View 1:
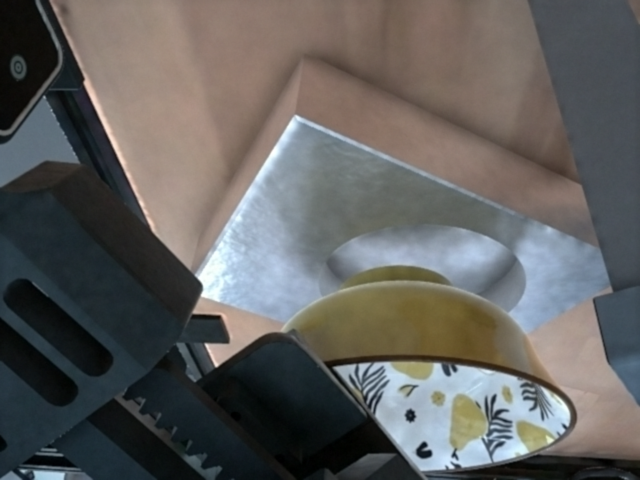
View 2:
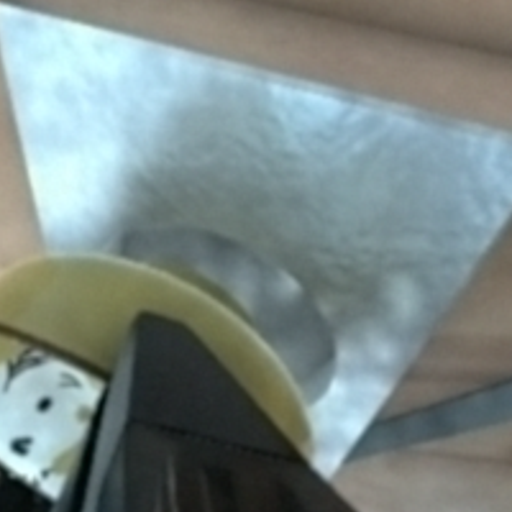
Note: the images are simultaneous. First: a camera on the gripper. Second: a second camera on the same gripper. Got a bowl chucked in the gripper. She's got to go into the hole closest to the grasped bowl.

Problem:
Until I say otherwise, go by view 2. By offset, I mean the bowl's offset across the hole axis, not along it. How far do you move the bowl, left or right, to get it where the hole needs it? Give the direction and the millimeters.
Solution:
7 mm right
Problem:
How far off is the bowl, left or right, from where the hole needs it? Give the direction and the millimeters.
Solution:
7 mm left
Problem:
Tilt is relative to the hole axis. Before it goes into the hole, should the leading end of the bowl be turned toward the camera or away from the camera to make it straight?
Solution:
away
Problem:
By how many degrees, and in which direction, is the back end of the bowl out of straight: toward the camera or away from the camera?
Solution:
2.9°, away from the camera
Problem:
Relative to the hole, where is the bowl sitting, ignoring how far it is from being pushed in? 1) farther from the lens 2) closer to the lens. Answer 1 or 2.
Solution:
2
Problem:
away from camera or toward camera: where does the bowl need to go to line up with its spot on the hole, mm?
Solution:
away from camera, 7 mm
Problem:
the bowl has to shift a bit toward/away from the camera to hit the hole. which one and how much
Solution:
away, 7 mm
